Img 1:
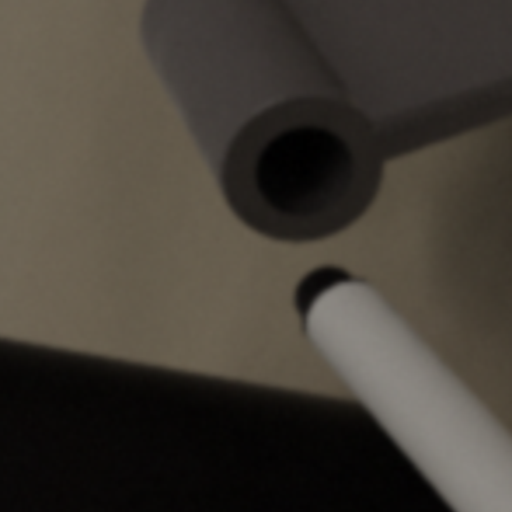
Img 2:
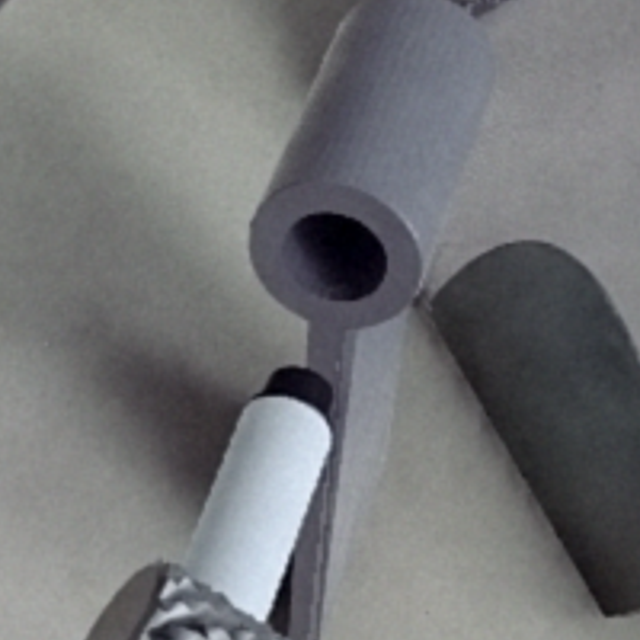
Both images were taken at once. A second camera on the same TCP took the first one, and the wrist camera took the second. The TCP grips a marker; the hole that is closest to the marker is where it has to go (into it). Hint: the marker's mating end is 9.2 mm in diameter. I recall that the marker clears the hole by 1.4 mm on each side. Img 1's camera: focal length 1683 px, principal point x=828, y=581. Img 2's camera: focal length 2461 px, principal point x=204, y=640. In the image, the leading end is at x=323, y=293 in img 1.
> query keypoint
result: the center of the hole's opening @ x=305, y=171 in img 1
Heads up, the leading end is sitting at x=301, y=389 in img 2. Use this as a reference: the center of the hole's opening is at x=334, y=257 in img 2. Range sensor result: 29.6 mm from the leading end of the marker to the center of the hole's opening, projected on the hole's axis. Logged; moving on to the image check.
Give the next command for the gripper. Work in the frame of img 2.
Swing the marker's tail end 8° to the near side, pivoting on its leading end. Move the marker 2.0 mm left and 6.9 mm to the far side. Then slide it straight in.
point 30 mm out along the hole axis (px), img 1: x=386, y=301
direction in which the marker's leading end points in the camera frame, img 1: [-0.60, -0.59, 0.54]
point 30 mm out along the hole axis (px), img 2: x=263, y=430
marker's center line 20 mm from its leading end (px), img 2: x=244, y=538
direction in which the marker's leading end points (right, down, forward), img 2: [0.30, -0.77, 0.56]
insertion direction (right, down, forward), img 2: [0.28, -0.69, 0.66]
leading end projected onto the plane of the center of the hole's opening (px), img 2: x=369, y=218
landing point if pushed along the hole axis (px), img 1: x=247, y=163
